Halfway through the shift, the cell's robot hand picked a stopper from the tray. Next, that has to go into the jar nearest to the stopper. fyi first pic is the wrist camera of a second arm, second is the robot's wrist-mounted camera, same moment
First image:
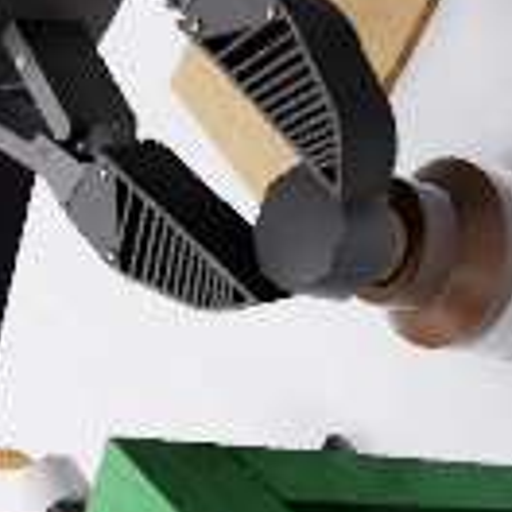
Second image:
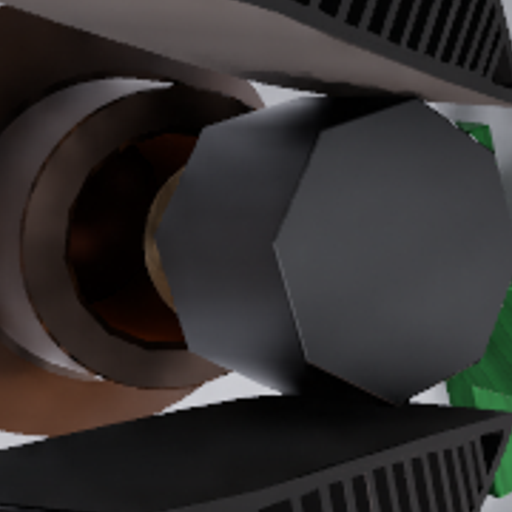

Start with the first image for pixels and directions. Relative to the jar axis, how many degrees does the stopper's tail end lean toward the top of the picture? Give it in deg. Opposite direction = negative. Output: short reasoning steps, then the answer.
Leading end at (378, 245)
20 mm back along its center line: (322, 232)
If it were straight, that would be at (315, 232)
The difference has a component of 1.9 px toward the top of the picture
At about 4.09 px/mm, that's 1.9 / 4.09 = 0.5 mm
Its tail end leans asin(0.5 / 20) = 1° that way, so its leading end points toward the bottom of the picture
So: 1
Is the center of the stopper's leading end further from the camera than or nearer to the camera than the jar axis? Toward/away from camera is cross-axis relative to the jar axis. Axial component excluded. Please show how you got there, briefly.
The first image: leading end at (378, 245), jar at (380, 239)
The second image: leading end at (223, 241), jar at (181, 239)
Let g be the gap along the axis, d the offset away from the first image's camera, and s the offset downward in the first image
s ≈ 1.5 mm
In the first image it looks 0.4 mm out along the axis: 0.77 g + 0.63 d = 0.4
In the second image it looks 4.1 mm out along the axis: 0.51 g - 0.63 d + 0.59 s = 4.1
Solving: g = 2.8 mm, d = -2.8 mm
So: nearer
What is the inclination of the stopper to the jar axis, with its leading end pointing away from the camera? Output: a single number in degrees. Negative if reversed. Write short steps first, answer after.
If it were straight, the stopper would be seen about 51° from end-on
It's seen about 43° from end-on
Its tail end leans 51 - 43 = 8° nearer to the camera, so its leading end points further from the camera
So: 8
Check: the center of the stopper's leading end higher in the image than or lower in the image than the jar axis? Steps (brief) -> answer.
Leading end at (378, 245), jar at (380, 239)
Gap along the axis ≈ 2.8 mm
Pushed straight in, it lands at (386, 247)
Its miss has a component of 6.0 px toward the bottom of the picture
Scale that way ≈ 3.89 px/mm
Offset = 6.0 / 3.89 = 1.5 mm
So: lower
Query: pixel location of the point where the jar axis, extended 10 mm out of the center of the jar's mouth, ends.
(350, 233)
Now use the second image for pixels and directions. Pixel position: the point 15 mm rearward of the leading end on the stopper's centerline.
(315, 246)
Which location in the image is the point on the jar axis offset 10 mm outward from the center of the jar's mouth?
(232, 250)
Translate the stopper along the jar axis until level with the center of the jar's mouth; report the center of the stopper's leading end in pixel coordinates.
(209, 238)
